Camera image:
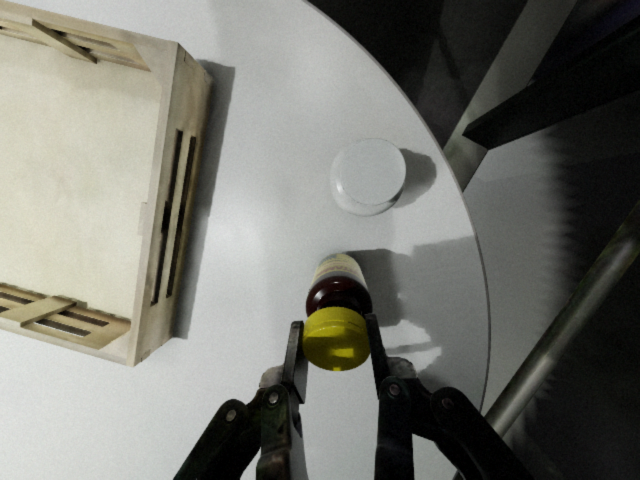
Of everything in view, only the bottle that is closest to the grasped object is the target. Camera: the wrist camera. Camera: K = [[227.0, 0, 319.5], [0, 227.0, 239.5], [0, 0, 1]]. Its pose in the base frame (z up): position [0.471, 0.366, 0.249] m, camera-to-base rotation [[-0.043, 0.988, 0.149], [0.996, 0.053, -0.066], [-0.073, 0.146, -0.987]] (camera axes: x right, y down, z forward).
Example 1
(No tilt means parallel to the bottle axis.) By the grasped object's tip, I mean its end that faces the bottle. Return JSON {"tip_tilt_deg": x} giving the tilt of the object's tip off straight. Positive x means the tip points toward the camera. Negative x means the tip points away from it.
{"tip_tilt_deg": 19}
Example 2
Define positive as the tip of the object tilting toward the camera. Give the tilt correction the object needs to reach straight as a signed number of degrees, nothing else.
-19
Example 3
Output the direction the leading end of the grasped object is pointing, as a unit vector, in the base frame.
[-0.33, -0.03, -0.94]
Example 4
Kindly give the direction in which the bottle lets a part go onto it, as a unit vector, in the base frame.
[0.00, 0.00, -1.00]
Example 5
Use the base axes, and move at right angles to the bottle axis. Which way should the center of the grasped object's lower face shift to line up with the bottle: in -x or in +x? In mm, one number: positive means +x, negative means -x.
-0.5
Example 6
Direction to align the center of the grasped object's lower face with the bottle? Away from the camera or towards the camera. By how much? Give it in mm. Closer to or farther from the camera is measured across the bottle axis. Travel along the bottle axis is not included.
towards, 0.4 mm
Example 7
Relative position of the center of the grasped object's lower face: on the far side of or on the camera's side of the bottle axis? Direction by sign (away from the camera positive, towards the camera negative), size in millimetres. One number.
0.4
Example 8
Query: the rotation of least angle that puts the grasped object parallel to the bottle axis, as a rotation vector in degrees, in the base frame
[2, -19, 0]
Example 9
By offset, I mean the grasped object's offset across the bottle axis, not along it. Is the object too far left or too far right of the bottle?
left
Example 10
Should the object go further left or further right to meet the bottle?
right
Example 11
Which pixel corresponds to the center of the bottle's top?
[339, 322]
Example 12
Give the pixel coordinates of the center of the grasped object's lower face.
[335, 330]
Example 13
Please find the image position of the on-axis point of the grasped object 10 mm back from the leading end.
[336, 344]
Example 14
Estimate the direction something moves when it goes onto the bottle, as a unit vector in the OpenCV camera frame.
[0.07, -0.15, 0.99]
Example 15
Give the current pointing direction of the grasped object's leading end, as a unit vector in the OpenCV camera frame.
[0.06, -0.47, 0.88]
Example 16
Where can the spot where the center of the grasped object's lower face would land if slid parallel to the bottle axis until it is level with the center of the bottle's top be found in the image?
[336, 322]
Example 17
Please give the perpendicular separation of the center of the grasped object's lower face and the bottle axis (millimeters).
2.1 mm
